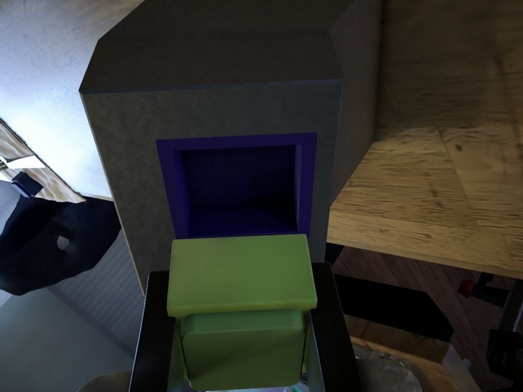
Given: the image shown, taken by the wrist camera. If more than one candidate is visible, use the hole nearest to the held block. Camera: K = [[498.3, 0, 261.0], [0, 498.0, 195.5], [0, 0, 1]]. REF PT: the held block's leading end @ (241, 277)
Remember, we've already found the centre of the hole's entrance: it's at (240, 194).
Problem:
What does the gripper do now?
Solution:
It's lined up and straight, so guide it straight in.
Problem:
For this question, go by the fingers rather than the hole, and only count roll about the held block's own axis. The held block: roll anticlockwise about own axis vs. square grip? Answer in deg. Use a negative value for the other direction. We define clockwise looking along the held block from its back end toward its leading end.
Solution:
0
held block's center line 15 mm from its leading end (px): (243, 328)
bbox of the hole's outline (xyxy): [172, 144, 302, 236]
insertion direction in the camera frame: [-0.05, -0.69, 0.72]
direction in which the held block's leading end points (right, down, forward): [-0.06, -0.68, 0.73]
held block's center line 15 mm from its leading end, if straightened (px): (242, 328)
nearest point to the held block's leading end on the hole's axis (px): (243, 277)
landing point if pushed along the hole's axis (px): (239, 194)
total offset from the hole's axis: 0 mm
